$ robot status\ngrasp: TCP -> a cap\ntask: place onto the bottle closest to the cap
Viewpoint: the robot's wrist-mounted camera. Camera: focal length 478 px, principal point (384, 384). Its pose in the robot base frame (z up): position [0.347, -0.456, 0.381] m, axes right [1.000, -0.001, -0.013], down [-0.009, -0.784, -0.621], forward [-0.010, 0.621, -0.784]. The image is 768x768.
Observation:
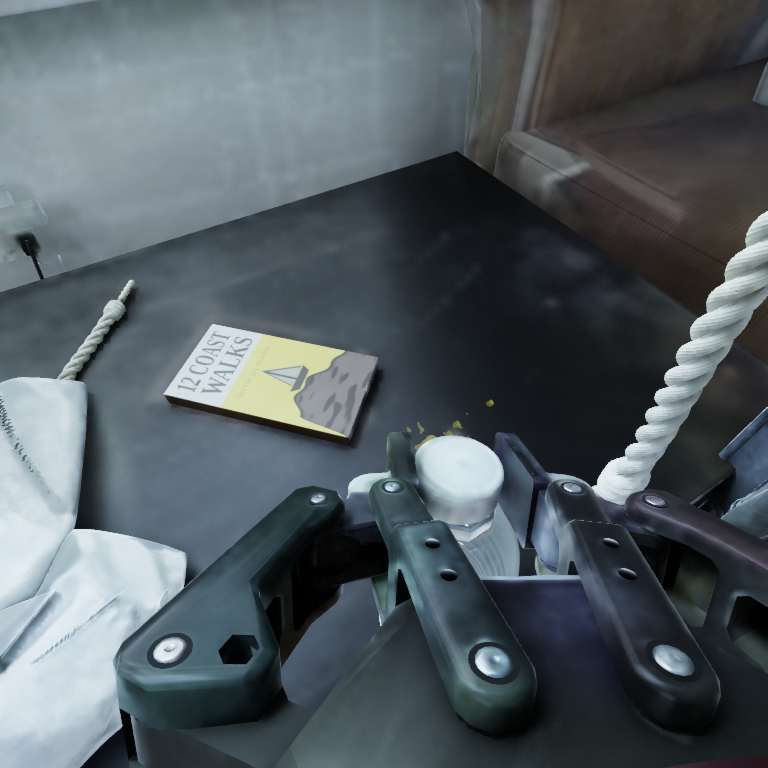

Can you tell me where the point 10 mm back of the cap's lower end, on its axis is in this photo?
(457, 468)
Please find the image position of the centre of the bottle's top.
(461, 498)
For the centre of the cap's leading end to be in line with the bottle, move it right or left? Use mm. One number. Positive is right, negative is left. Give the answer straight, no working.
3.1
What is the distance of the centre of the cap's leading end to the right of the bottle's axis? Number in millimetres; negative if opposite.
-3.1
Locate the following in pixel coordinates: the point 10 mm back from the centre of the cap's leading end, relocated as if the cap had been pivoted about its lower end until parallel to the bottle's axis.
(457, 475)
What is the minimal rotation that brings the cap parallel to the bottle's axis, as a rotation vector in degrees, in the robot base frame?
[15, -2, 0]
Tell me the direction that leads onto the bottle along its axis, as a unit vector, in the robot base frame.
[0.00, 0.00, -1.00]
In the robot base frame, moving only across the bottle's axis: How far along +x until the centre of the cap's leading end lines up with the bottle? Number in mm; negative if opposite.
2.9
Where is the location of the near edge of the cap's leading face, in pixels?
(444, 523)
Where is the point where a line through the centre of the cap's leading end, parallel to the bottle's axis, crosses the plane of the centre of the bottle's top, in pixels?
(452, 494)
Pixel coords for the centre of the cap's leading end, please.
(454, 489)
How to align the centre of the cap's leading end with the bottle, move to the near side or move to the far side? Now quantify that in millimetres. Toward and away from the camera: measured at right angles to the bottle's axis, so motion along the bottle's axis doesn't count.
near side, 0.4 mm
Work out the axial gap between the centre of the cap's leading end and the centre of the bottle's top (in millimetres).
4.2 mm
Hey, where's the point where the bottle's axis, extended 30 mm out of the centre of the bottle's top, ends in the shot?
(473, 453)
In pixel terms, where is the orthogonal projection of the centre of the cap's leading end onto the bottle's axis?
(462, 492)
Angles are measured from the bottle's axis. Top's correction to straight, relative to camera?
15° toward the camera.
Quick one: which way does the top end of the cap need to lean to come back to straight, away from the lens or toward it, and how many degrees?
Toward the lens, 15°
